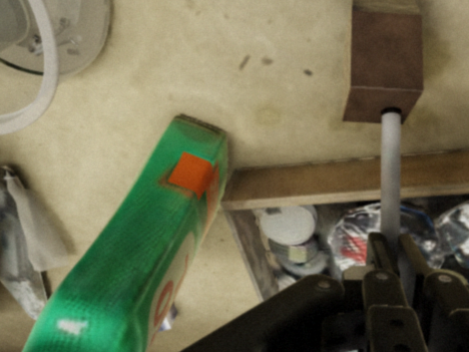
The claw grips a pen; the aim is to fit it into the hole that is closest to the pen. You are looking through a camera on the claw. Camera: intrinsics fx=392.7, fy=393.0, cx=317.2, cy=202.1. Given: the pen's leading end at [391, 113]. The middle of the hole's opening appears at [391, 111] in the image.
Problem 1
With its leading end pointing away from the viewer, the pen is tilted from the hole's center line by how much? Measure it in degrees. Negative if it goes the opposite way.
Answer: -2

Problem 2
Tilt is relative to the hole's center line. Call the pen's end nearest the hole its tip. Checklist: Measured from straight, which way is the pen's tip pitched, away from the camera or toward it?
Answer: The tip is pitched 2° toward the camera.
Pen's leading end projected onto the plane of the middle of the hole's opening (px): [391, 112]

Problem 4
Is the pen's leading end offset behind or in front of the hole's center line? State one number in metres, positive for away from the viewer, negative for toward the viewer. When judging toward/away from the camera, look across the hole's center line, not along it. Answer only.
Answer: 0.0005
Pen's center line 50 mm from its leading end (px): [390, 227]
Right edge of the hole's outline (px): [401, 111]
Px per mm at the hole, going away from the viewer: 1.0
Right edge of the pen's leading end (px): [400, 113]
